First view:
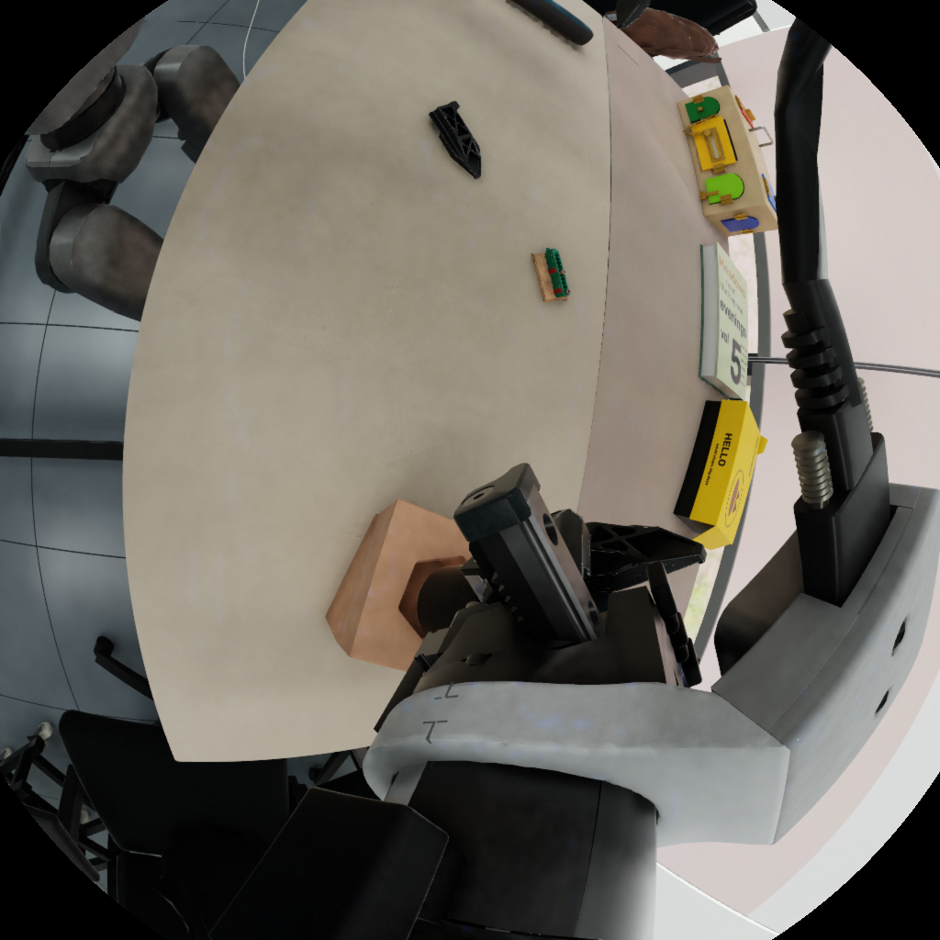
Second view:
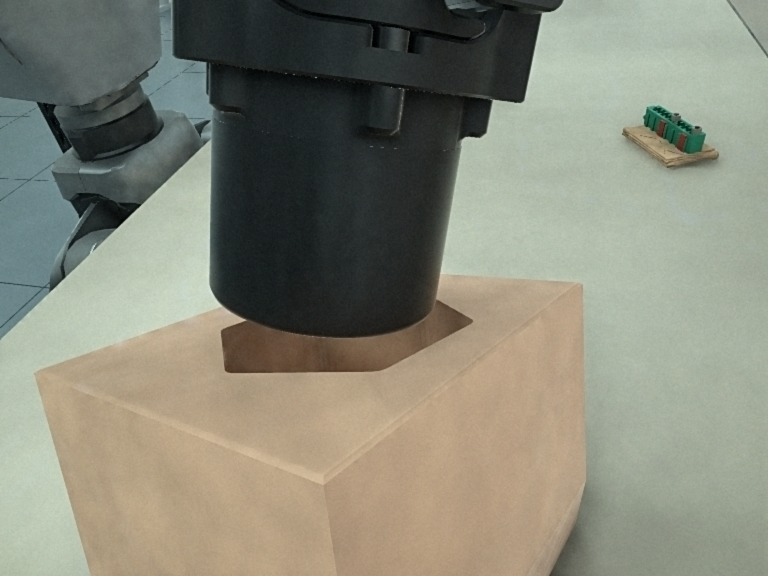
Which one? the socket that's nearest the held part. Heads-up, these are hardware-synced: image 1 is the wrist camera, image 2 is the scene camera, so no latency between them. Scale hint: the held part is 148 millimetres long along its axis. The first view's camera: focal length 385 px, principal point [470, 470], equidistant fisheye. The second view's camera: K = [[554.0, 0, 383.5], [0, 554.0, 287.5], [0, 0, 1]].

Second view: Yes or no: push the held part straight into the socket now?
No. Tilt the held part's rear end 12.1 degrees left and 7.8 degrees to the far side, pivoting on its leading end. Move the held part 3 mm right and 2 mm to the far side. Then push it straight in.
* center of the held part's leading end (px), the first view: [450, 607]
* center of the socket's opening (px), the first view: [446, 601]
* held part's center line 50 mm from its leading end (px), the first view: [513, 610]
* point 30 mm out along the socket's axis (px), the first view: [468, 602]
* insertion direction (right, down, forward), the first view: [-0.44, 0.29, 0.85]
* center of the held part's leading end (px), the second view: [324, 293]
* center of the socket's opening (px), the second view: [340, 325]
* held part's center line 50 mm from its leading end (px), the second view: [347, 51]
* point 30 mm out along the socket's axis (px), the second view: [323, 195]
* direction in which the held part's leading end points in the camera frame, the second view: [-0.12, 0.93, 0.35]
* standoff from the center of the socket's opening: 9 mm
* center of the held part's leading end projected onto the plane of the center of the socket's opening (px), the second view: [329, 330]
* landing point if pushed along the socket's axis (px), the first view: [444, 606]

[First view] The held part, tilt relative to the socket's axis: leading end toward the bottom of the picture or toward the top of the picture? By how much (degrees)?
0.0 degrees

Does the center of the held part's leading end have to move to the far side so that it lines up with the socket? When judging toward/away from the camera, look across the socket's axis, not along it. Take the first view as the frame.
yes

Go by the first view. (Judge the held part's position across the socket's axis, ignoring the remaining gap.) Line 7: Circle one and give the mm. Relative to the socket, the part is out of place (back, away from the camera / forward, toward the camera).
Forward, toward the camera, 1 mm
